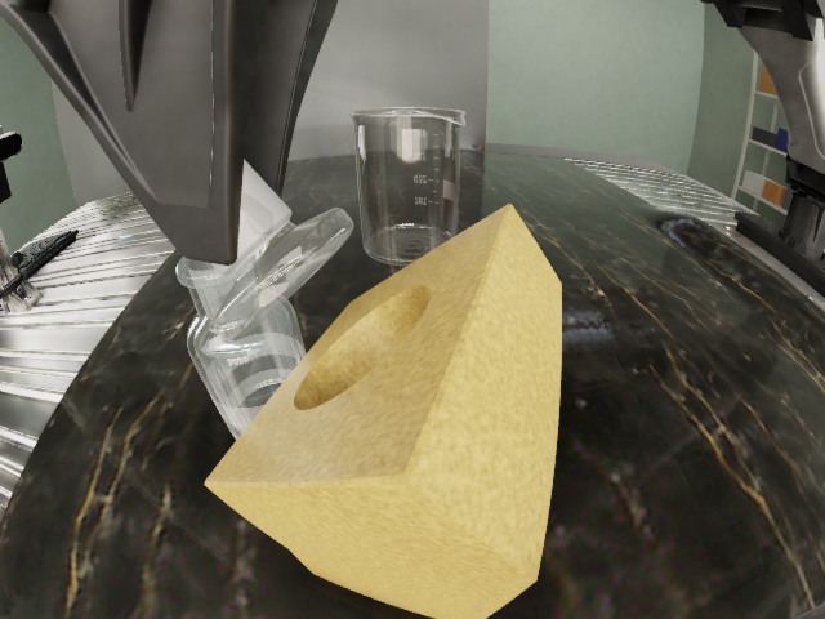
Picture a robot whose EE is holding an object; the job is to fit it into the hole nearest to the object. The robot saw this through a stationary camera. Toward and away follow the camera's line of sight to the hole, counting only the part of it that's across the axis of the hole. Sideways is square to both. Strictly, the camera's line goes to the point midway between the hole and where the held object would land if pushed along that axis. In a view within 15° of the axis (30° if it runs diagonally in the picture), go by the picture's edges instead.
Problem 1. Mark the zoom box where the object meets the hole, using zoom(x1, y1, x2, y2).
zoom(200, 140, 560, 500)
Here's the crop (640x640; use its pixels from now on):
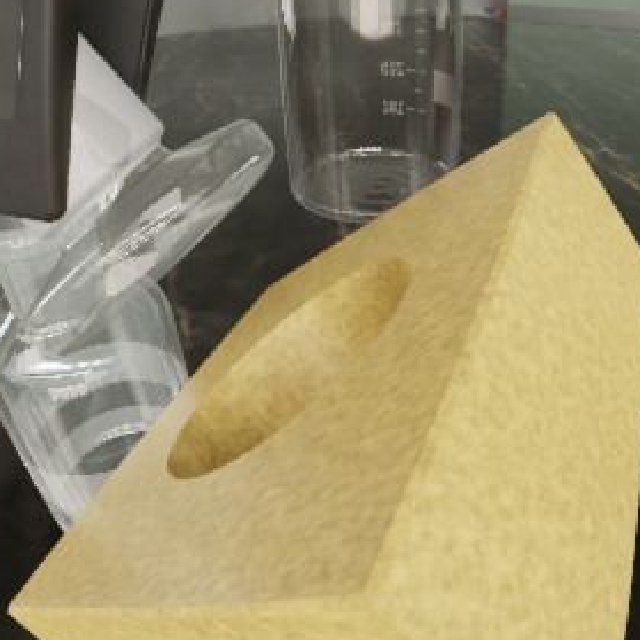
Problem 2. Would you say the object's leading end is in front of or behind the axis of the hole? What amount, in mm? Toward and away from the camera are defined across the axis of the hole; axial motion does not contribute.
Behind, 2.3 mm
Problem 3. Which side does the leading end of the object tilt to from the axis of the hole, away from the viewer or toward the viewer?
Away
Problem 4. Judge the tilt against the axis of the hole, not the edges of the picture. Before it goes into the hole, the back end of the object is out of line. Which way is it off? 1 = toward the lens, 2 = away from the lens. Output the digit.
1
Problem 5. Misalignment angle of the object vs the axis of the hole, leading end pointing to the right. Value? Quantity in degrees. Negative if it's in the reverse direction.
2
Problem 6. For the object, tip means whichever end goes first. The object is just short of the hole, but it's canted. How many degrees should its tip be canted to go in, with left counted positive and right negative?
+2°
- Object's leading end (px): [162, 253]
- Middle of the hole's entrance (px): [283, 361]
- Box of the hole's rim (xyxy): [167, 257, 411, 479]
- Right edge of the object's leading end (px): [275, 153]
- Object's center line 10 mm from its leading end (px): [109, 192]
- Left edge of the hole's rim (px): [167, 466]
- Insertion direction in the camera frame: [0.61, 0.75, 0.26]
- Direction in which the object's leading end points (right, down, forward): [0.59, 0.72, 0.37]
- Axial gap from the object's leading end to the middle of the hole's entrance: 19.9 mm
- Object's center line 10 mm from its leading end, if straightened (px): [111, 191]
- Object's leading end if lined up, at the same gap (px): [177, 239]
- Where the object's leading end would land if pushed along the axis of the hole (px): [265, 371]
